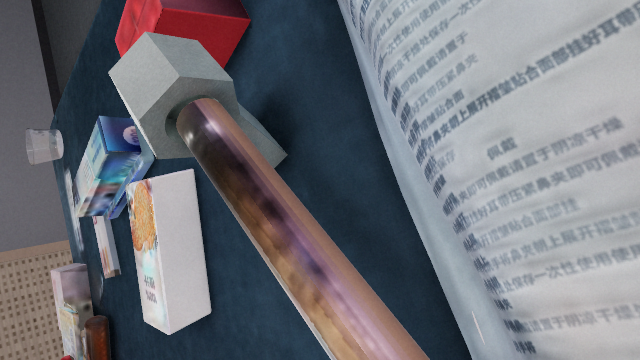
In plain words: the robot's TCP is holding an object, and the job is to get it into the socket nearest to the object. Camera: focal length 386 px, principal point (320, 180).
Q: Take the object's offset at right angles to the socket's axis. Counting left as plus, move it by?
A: 2.5 mm
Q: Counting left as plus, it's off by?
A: -2.5 mm
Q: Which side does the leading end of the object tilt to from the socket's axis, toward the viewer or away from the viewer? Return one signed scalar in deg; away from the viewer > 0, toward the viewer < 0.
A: 1
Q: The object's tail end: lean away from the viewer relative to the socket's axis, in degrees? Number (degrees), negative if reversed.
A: -1
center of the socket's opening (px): (195, 120)
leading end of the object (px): (200, 118)
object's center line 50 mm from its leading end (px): (251, 188)
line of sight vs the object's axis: 43°
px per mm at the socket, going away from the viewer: 1.6
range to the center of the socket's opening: 19.3 cm
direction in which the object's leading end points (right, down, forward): [-0.58, -0.65, 0.50]
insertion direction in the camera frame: [-0.58, -0.65, 0.48]
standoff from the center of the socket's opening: 0.4 mm
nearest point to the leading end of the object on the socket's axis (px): (195, 121)
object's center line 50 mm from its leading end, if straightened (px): (252, 188)
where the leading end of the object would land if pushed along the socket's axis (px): (199, 118)
